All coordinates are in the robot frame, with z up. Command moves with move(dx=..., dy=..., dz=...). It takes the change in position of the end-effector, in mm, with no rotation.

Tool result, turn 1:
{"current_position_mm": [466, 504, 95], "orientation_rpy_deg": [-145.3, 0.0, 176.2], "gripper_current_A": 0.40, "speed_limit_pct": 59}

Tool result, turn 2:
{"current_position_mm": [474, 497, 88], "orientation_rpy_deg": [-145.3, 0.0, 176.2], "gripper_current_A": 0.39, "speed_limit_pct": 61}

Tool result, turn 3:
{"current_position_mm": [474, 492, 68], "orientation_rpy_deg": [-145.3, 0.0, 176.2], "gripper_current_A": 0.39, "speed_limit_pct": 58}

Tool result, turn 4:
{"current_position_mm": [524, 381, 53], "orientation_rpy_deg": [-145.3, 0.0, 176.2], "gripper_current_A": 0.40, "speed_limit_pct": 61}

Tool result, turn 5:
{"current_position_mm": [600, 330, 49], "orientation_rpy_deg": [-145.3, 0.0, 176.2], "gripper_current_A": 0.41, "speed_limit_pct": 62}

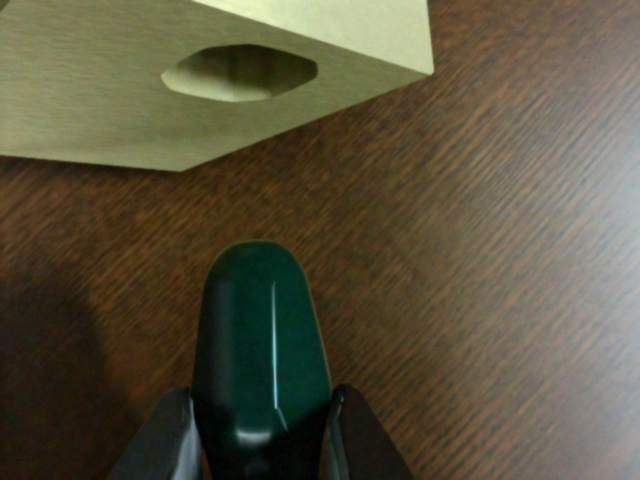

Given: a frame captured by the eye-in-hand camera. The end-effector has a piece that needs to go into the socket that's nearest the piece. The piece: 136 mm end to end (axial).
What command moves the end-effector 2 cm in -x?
move(dx=-20, dy=0, dz=0)

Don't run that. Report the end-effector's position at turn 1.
[466, 504, 95]
